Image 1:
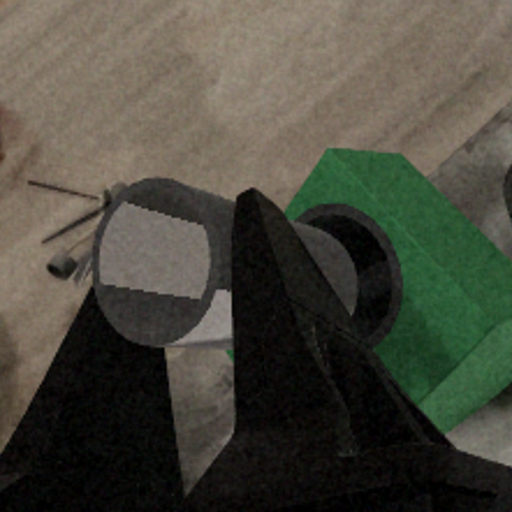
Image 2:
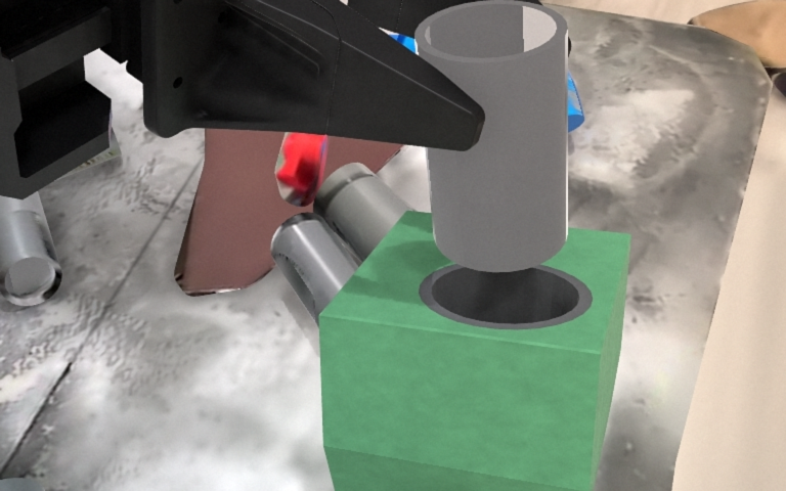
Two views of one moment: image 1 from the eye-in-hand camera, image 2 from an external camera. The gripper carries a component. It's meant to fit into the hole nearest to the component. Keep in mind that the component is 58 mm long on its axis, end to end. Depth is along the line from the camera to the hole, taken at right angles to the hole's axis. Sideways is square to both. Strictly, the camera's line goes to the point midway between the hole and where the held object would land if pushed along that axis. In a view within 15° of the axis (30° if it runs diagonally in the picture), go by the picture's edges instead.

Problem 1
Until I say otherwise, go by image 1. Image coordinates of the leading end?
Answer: (299, 287)

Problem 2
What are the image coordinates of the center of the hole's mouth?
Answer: (335, 279)

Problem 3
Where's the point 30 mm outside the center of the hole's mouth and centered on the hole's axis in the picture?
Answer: (259, 289)

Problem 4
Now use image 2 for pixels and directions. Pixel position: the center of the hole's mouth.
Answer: (504, 292)

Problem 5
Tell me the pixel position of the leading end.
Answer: (500, 233)

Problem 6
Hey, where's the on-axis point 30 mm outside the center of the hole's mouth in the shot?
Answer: (509, 186)

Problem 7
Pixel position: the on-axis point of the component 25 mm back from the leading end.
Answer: (496, 151)

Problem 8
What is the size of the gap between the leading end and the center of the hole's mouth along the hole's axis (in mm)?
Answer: 17.2

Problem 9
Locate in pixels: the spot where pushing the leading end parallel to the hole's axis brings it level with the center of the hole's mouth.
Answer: (497, 292)

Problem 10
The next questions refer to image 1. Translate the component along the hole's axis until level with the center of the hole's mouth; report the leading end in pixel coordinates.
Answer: (340, 281)

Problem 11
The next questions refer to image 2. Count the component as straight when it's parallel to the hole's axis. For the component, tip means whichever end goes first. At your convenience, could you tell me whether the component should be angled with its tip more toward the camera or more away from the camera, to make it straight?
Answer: Toward

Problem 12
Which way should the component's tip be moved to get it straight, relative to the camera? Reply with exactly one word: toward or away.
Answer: toward

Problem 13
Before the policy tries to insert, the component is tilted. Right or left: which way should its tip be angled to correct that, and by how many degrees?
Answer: Left, 4 degrees

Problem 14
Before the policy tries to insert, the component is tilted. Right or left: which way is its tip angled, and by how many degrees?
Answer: Right, 4 degrees

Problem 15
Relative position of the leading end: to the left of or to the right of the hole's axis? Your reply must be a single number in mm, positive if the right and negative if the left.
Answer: -1.9
